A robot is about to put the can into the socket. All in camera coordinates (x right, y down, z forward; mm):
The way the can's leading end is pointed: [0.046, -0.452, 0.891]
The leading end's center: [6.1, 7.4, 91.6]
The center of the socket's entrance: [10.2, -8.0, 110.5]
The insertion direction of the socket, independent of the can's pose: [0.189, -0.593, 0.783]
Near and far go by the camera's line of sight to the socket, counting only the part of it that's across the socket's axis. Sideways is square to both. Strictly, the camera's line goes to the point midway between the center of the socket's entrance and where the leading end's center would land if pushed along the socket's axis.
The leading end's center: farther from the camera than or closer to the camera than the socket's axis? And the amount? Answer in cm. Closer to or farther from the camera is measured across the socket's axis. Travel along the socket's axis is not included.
farther, 0.1 cm
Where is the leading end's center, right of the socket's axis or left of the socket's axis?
right
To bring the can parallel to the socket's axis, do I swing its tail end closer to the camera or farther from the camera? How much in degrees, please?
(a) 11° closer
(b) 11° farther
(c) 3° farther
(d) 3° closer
b
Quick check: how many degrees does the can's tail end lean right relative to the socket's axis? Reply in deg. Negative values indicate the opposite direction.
7
